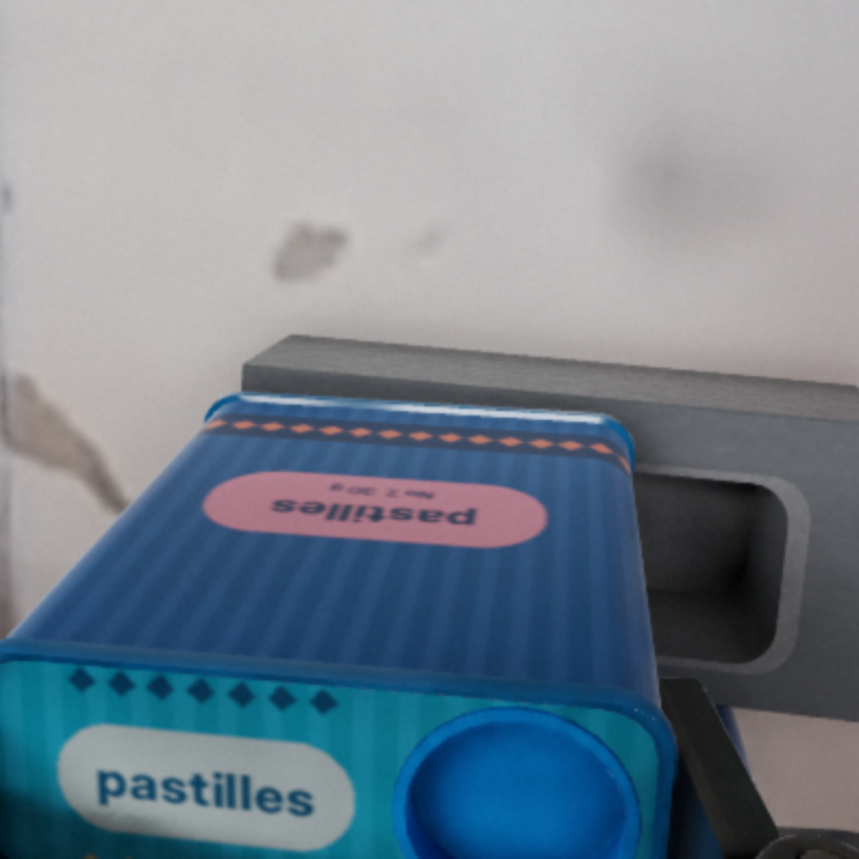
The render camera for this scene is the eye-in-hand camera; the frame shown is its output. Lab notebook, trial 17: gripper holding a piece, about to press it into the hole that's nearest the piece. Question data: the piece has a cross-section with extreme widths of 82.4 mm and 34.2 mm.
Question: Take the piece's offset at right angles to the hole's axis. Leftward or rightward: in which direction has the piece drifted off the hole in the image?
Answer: Leftward
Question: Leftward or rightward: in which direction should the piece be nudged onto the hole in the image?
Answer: Rightward
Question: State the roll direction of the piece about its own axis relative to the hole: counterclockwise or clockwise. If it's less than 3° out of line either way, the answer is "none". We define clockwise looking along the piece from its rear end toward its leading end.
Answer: none
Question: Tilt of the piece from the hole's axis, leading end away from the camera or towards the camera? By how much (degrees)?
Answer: 6° towards
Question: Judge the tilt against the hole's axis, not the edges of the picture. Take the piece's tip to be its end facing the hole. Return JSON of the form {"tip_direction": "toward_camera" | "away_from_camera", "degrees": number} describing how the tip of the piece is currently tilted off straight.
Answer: {"tip_direction": "toward_camera", "degrees": 6}
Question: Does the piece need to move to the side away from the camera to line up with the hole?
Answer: Yes
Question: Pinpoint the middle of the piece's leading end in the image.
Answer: (415, 485)
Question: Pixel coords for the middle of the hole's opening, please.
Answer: (561, 555)
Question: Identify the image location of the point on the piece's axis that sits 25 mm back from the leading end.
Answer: (396, 542)
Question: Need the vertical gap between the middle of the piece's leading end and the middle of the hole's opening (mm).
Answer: 3.6
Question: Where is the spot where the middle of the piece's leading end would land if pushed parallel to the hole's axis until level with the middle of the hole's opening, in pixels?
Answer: (418, 479)
